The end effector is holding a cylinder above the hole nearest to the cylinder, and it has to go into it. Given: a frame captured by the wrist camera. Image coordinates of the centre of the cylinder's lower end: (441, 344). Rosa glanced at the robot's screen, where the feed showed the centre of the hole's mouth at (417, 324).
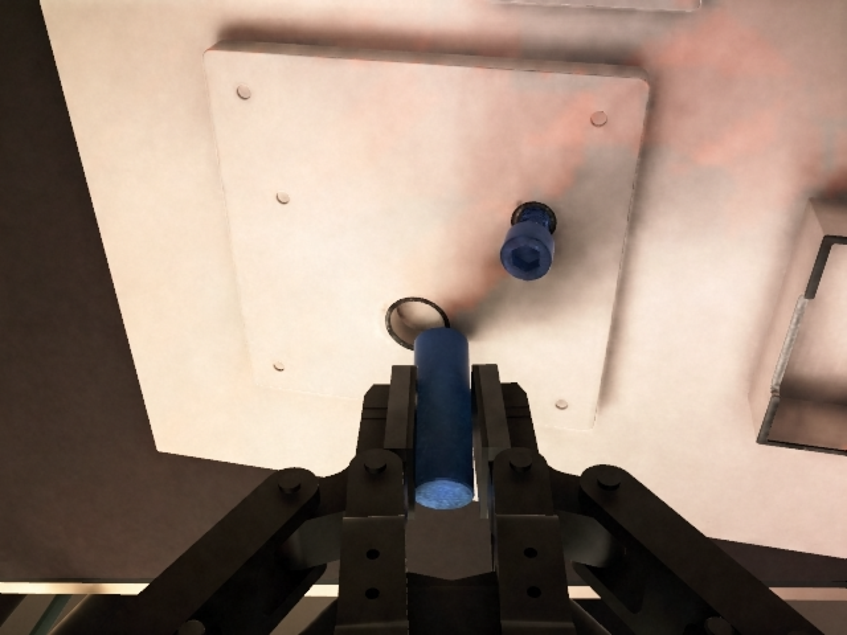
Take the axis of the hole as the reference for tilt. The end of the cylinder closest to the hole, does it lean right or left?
It leans left.
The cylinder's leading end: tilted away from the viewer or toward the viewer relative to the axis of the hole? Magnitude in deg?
10.2 degrees toward
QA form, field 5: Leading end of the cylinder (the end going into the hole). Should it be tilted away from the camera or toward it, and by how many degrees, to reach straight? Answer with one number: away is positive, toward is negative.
10.2°
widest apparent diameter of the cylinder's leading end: 55 px
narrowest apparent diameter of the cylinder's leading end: 35 px
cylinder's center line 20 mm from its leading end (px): (441, 400)
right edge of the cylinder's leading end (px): (468, 347)
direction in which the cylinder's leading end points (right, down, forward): [0.01, -0.74, 0.67]
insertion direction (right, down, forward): [0.20, -0.56, 0.80]
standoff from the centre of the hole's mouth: 0.006 m
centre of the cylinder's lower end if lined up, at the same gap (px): (413, 336)
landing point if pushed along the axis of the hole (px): (444, 332)
